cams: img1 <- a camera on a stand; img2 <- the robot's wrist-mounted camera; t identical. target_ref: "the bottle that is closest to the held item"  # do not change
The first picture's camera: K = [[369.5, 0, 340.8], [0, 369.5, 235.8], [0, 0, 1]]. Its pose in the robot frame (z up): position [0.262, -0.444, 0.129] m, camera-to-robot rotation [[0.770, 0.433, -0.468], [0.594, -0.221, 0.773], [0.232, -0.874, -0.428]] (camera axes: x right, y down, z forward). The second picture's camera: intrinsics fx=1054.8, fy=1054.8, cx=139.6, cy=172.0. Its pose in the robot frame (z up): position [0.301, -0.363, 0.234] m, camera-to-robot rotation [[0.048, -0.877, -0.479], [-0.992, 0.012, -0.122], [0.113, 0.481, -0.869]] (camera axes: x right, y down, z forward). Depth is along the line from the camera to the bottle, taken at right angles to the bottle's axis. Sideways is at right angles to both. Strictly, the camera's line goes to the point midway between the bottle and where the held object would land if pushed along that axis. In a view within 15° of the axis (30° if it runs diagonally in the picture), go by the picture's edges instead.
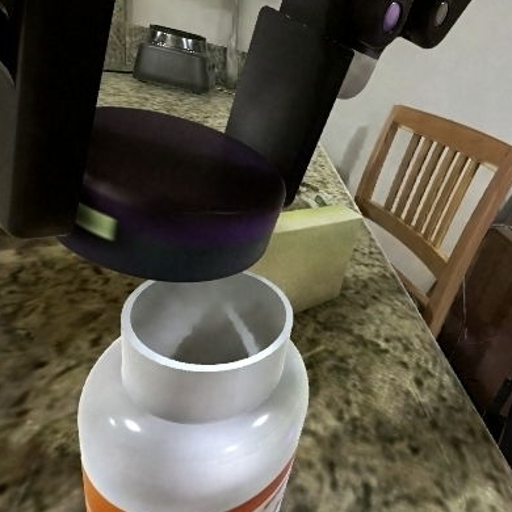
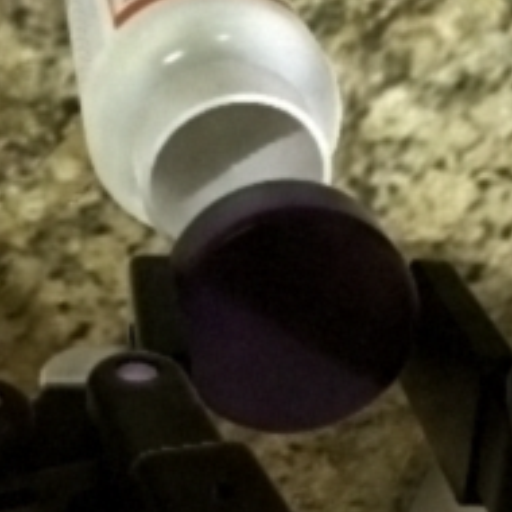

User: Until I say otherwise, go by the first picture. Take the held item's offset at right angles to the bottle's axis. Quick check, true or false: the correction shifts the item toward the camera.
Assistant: True
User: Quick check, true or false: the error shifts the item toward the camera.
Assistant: False
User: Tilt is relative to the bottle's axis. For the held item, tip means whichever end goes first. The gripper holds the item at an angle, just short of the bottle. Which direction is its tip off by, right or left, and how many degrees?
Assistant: Left, 9 degrees
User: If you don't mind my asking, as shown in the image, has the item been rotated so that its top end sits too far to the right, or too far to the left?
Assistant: Its top end sits 9° too far to the right.
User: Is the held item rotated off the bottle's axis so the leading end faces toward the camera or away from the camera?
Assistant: Away
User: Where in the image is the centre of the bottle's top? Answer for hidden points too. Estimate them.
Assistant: (213, 308)
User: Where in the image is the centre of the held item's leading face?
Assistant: (169, 216)
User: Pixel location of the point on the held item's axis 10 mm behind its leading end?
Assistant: (179, 170)
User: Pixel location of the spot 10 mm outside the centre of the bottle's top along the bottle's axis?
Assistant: (218, 269)
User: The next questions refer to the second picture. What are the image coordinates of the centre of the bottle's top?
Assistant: (237, 181)
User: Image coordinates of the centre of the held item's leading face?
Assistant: (279, 289)
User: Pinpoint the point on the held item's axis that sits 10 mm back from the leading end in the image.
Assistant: (290, 317)
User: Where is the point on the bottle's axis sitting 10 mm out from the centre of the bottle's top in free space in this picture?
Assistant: (248, 211)
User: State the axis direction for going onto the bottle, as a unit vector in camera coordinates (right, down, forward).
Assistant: [-0.11, -0.48, 0.87]
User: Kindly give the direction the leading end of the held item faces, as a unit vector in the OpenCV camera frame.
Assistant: [-0.05, -0.33, 0.94]
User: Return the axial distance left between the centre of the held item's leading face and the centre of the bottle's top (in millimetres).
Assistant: 18.2 mm
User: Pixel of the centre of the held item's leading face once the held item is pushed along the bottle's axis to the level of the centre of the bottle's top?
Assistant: (256, 231)
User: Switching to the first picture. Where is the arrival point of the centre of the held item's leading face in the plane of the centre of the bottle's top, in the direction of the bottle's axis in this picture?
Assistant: (166, 291)
